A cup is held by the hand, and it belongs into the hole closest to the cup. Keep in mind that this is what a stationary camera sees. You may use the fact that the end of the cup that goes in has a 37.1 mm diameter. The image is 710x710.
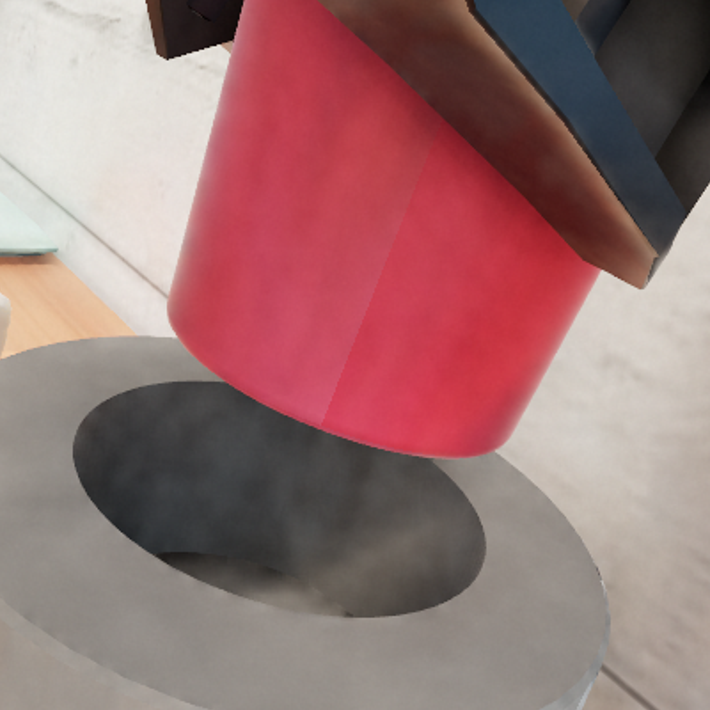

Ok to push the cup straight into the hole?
Not yet. Swing the cup's rear end 3 degrees left and 2 degrees closer to the camera, pivoting on its bottom. Then guide it straight in.
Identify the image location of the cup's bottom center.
[339, 369]
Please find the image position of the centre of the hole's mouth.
[288, 477]
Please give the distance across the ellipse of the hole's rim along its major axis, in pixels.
426 px
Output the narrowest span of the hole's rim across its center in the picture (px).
208 px
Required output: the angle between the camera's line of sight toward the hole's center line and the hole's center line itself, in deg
62 degrees
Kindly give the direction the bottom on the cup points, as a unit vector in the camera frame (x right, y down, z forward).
[-0.36, 0.91, 0.22]
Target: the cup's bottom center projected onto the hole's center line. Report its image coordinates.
[326, 361]
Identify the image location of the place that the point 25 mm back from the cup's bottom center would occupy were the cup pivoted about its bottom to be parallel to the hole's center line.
[424, 111]
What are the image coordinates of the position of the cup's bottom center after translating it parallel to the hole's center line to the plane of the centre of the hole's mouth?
[300, 487]
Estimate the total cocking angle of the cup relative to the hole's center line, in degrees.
4 degrees
